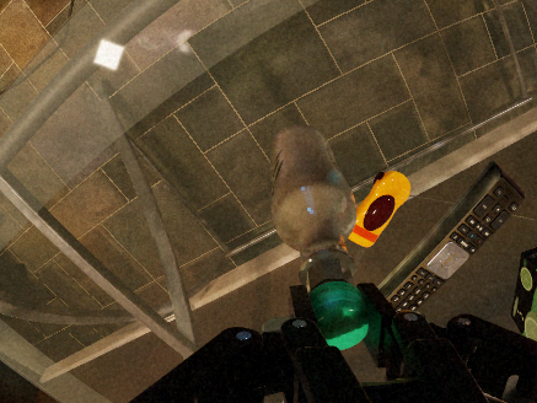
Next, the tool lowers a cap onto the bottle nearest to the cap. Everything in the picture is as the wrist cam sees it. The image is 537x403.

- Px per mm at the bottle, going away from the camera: 1.7
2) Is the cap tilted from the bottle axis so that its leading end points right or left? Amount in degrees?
Left, 1 degree
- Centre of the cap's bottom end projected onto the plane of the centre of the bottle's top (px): [332, 301]
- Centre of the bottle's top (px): [331, 296]
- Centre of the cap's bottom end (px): [333, 303]
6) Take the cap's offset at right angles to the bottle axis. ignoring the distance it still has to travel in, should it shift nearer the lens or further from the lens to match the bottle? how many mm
nearer the lens, 3.1 mm
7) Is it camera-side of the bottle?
No.
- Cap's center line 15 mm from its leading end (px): [338, 328]
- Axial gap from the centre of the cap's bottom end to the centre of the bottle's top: 1.3 mm
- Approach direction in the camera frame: [0.03, -0.61, 0.80]
